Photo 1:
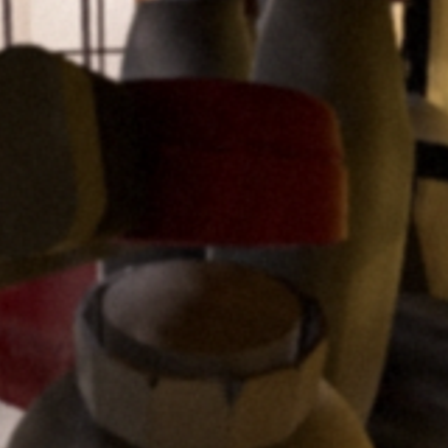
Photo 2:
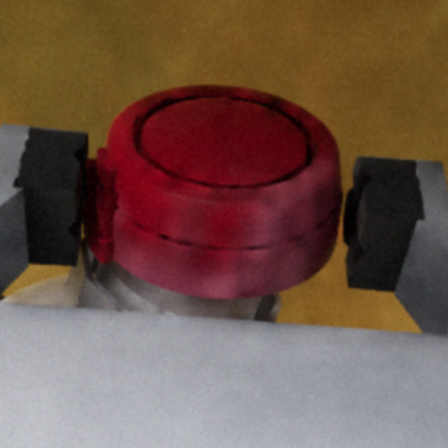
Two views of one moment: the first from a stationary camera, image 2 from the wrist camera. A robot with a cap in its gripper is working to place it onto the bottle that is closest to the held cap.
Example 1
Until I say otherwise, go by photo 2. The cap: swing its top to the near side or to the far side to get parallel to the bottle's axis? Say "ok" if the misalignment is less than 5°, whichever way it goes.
Far side
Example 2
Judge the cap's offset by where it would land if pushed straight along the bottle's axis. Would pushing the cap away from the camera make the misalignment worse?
No
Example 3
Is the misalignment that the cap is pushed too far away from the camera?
No
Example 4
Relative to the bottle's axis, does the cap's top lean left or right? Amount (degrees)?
14° left
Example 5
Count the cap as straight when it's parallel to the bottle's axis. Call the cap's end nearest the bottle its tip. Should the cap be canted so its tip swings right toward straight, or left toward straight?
Left
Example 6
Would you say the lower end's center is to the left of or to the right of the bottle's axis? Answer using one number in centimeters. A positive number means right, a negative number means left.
0.1
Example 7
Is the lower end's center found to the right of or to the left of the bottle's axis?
Right
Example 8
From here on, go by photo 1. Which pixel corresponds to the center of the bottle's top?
[202, 299]
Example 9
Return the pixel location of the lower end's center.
[191, 230]
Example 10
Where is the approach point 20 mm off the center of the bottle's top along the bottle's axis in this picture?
[207, 173]
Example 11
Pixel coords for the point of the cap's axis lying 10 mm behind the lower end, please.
[193, 162]
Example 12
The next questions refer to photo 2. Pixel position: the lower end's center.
[210, 224]
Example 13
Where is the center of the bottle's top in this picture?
[185, 267]
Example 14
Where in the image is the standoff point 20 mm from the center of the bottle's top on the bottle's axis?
[220, 179]
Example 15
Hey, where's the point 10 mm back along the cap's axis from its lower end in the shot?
[214, 178]
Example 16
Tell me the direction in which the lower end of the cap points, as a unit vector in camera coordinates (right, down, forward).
[-0.08, 0.81, 0.58]
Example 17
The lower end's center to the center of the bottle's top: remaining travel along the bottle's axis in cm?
1.1 cm
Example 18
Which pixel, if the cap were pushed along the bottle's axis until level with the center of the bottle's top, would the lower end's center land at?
[190, 274]
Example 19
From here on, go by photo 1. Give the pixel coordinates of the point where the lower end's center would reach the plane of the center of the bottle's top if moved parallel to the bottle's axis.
[189, 300]
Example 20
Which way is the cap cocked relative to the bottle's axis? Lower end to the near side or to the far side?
Near side
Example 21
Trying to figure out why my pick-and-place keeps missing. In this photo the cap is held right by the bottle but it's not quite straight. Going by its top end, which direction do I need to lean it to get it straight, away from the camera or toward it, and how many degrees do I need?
Toward the camera, 15°
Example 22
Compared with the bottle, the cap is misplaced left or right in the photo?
Left
